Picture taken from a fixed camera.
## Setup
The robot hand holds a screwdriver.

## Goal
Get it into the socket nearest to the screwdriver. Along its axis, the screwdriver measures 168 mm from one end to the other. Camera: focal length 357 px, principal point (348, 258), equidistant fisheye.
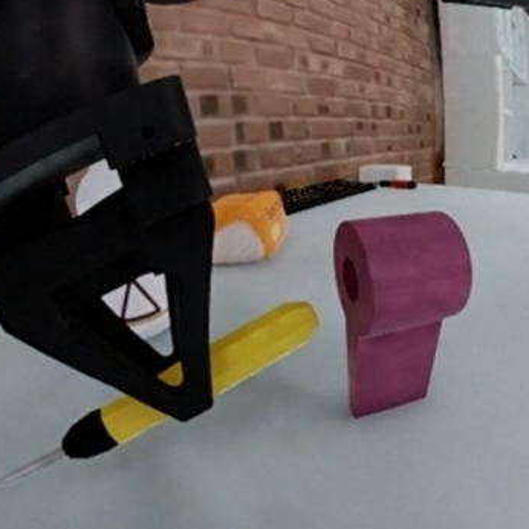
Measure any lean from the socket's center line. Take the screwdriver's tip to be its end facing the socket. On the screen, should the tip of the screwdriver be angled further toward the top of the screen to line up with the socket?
No
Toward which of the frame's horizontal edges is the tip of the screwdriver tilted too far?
Toward the top edge
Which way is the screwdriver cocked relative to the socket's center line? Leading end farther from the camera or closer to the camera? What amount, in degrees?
farther, 8 degrees
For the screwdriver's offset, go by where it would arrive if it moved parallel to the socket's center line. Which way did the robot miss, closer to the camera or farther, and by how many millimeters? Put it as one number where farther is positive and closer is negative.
+4.7 mm
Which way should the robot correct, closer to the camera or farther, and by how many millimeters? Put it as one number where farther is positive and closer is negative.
-4.7 mm
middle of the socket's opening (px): (350, 280)
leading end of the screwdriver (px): (312, 313)
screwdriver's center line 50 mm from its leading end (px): (207, 373)
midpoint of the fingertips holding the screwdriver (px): (192, 398)
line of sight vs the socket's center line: 73 degrees
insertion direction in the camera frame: [0.94, -0.14, 0.29]
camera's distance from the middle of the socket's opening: 15.0 cm
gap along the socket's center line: 17.7 mm
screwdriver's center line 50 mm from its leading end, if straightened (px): (194, 332)
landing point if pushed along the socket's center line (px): (351, 305)
